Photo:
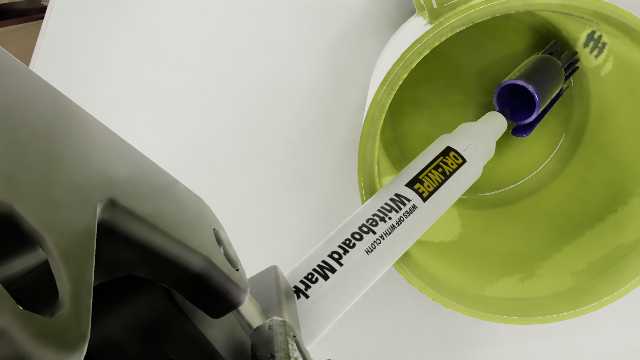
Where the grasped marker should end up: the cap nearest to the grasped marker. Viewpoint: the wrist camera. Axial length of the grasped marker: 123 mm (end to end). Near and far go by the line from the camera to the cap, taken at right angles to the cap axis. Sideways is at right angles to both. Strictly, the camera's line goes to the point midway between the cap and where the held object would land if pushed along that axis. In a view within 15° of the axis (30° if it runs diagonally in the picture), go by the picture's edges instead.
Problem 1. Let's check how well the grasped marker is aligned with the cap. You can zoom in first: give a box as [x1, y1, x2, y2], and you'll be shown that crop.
[450, 30, 600, 180]
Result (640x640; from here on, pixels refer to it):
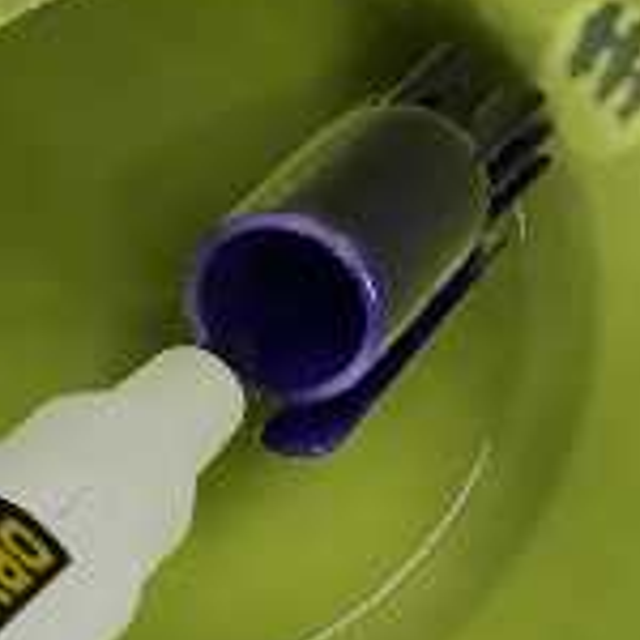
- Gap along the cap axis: 18 mm
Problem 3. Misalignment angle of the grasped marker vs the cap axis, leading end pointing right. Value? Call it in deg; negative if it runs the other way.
1
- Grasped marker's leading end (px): (248, 344)
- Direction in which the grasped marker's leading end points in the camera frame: [0.64, -0.51, 0.58]
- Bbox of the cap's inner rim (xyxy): [196, 227, 366, 389]
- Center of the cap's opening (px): (280, 309)
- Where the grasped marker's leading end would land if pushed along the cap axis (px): (348, 242)
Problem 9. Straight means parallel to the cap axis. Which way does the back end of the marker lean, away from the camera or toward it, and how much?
Away from the camera, 5 degrees.
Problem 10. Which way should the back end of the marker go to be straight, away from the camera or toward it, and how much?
Toward the camera, 5 degrees.
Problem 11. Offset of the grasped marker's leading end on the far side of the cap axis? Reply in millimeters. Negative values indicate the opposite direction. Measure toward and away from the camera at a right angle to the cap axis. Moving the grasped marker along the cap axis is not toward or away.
-8
